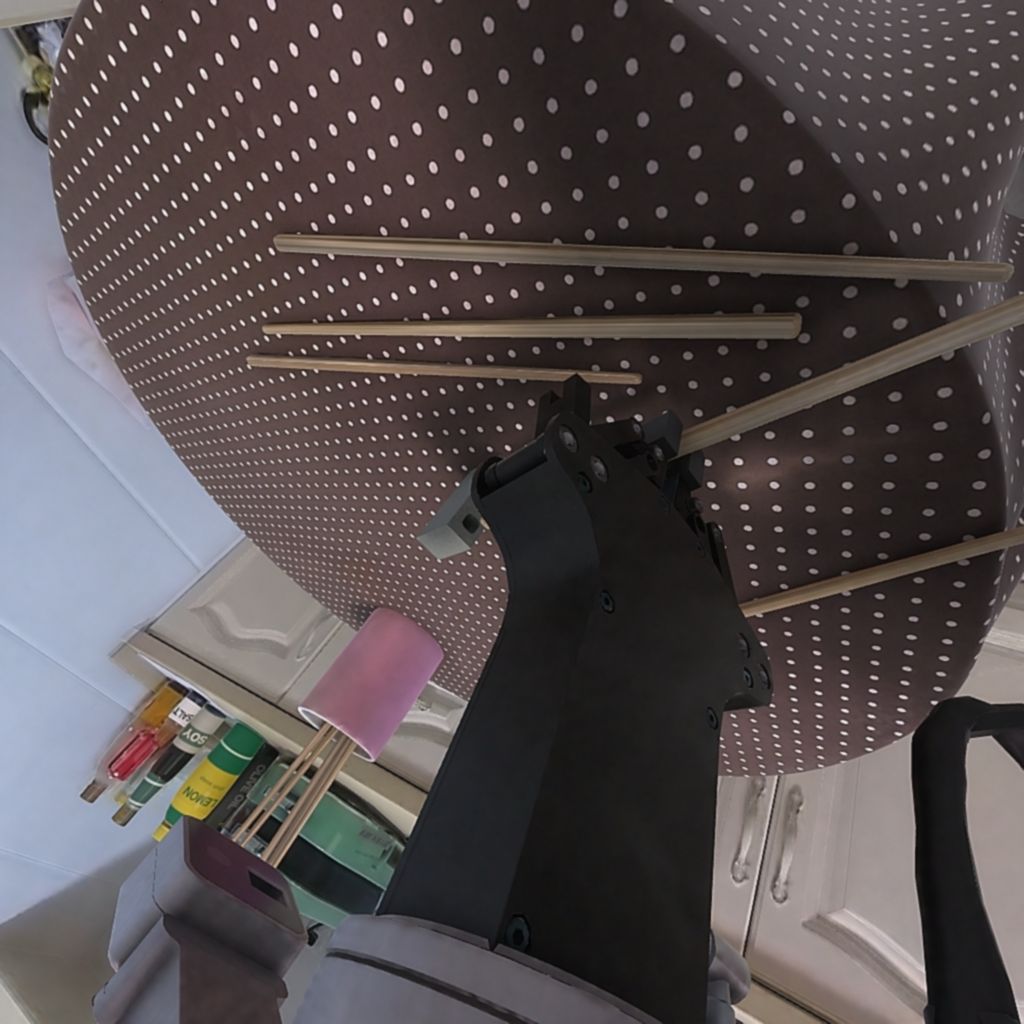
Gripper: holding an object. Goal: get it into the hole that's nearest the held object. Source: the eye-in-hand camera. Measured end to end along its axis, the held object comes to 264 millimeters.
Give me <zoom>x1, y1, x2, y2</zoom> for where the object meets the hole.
<zoom>400, 490, 500, 590</zoom>
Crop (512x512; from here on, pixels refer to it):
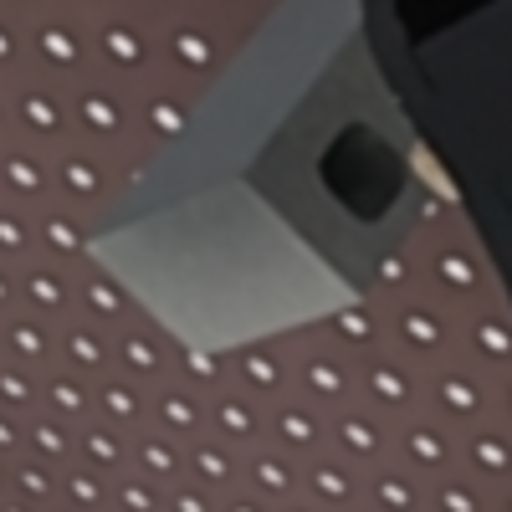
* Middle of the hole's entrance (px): x=363, y=171
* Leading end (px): x=437, y=162
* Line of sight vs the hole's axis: 35 degrees
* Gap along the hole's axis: 13.9 mm
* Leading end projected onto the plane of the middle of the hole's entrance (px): x=354, y=195

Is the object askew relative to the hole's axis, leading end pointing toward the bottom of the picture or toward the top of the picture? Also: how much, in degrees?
Unclear from this view: somewhere between 7 degrees up and 23 degrees down. A closer look or another angle would help.

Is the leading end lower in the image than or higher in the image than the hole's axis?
Lower

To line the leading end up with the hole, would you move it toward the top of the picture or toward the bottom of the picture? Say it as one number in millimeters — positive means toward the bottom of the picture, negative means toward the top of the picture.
-1.7

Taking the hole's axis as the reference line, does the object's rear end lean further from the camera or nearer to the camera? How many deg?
Hard to tell from this view: somewhere between 12 degrees nearer and 18 degrees further. A closer look or another angle would help.

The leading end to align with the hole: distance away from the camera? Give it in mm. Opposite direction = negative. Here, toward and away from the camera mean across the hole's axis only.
2.0

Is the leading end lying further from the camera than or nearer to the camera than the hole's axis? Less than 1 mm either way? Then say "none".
Nearer
